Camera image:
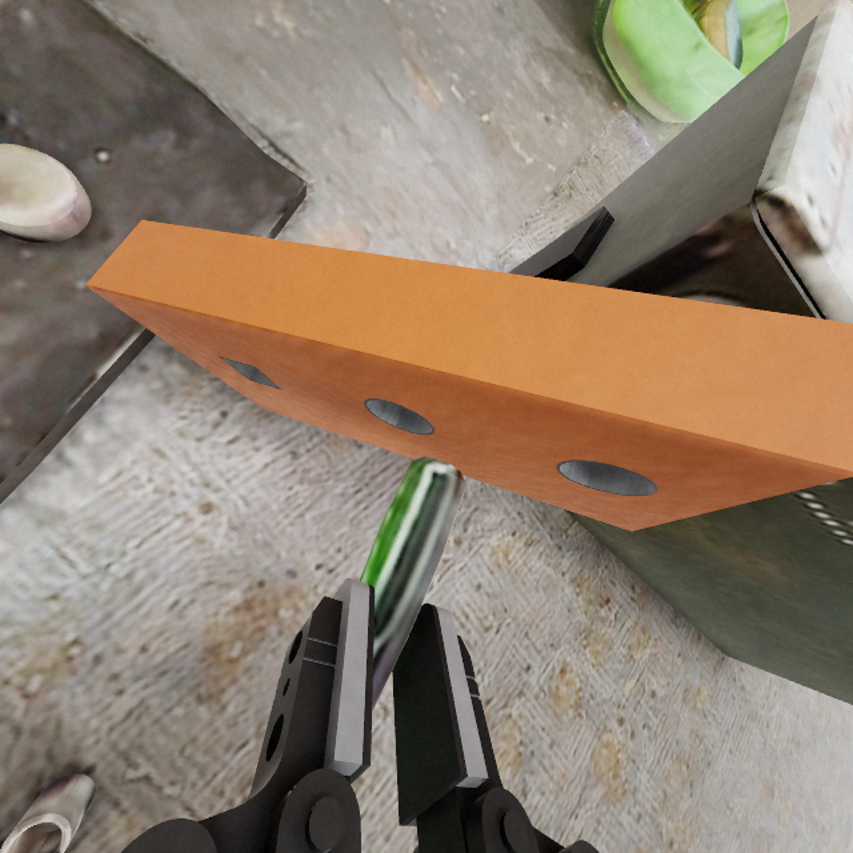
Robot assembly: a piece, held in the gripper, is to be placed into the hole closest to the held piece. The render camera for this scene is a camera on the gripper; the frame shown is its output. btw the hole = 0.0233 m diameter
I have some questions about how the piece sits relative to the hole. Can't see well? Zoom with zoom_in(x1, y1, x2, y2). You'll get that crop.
zoom_in(320, 370, 620, 670)
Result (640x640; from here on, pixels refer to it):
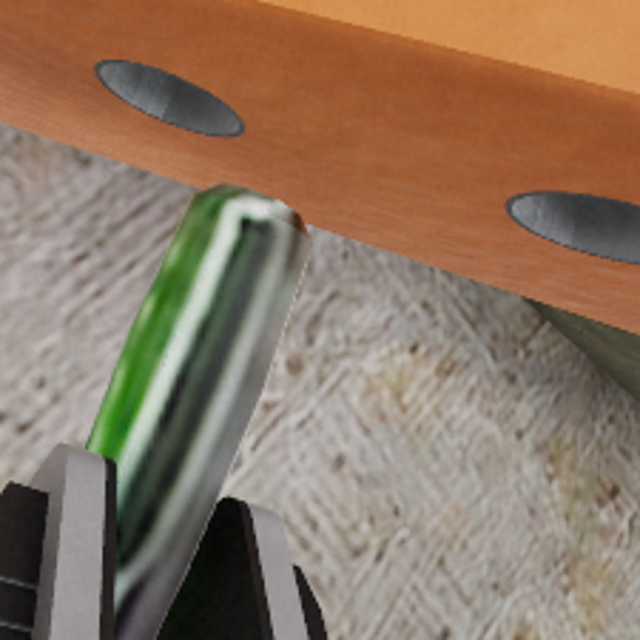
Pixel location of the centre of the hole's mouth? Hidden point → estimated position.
(169, 101)
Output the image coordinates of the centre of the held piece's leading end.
(259, 202)
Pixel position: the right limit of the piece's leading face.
(310, 224)
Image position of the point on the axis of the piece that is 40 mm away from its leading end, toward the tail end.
(152, 471)
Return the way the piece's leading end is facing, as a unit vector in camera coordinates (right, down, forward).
[0.38, -0.88, 0.29]
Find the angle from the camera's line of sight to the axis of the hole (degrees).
73.0°
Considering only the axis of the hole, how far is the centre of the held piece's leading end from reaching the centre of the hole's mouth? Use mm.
10.0 mm
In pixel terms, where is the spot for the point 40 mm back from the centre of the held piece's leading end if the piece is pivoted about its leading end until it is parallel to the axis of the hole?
(157, 474)
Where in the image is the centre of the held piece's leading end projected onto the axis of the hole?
(144, 158)
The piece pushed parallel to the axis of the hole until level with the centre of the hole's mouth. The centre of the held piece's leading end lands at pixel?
(281, 144)
